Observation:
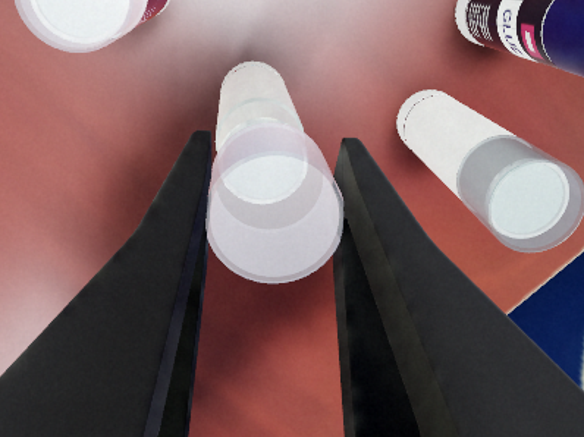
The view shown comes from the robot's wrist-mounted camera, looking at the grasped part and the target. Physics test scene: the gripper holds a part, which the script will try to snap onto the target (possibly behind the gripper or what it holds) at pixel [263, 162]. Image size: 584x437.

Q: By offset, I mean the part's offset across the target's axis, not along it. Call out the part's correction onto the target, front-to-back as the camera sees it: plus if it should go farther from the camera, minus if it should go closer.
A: +2.1 mm
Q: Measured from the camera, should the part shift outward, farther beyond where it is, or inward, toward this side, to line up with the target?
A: Outward
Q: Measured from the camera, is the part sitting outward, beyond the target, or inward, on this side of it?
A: Inward
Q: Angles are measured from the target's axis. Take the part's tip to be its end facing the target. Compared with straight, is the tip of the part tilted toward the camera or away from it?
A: The tip is tilted 2° away from the camera.
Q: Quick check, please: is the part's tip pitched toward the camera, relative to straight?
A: No
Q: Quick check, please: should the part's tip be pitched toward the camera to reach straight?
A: Yes
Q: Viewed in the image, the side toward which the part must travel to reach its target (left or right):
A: Left
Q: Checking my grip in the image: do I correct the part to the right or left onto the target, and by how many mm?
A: Left, 0.8 mm
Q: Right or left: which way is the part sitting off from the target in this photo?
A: right
